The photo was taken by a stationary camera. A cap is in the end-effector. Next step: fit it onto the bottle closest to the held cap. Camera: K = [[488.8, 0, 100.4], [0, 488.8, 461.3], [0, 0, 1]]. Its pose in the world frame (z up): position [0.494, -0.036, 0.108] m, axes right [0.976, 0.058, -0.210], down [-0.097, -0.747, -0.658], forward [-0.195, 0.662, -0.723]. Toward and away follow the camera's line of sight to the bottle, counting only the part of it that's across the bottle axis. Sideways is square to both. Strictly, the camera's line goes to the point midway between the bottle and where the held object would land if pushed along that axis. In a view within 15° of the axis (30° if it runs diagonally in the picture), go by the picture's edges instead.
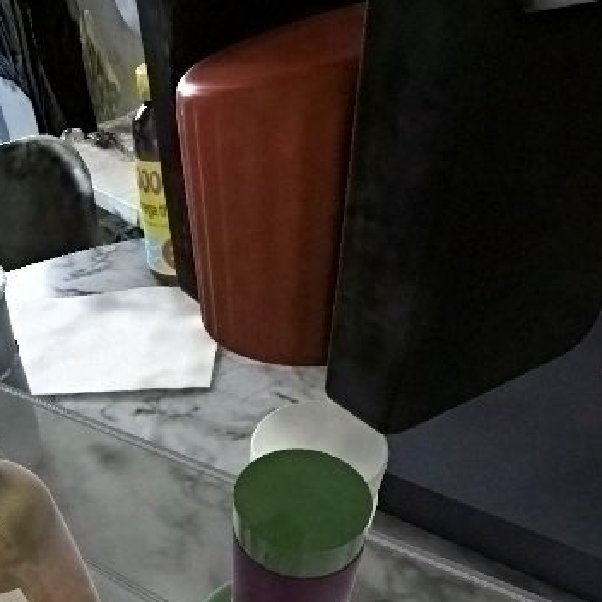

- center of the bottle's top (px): (300, 495)
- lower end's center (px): (317, 299)
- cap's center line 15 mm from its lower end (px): (327, 136)
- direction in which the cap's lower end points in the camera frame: [0.25, 0.68, 0.69]
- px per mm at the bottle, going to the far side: 5.0
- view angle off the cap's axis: 60°

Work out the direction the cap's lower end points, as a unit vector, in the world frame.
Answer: [0.04, -0.04, -1.00]

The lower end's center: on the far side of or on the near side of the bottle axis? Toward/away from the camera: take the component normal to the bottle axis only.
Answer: near side

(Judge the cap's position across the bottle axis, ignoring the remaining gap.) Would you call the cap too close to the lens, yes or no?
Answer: Yes

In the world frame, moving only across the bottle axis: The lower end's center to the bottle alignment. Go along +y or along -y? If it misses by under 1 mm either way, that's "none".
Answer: +y

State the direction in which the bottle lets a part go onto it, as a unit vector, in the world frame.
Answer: [0.00, 0.00, -1.00]

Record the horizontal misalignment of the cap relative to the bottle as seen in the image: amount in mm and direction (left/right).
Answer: 1 mm left

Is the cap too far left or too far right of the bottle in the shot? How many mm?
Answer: Left, 1 mm

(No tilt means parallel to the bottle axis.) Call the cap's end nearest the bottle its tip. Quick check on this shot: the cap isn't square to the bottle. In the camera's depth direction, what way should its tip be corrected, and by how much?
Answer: Away from the camera, 2°

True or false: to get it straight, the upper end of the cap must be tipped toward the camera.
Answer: True
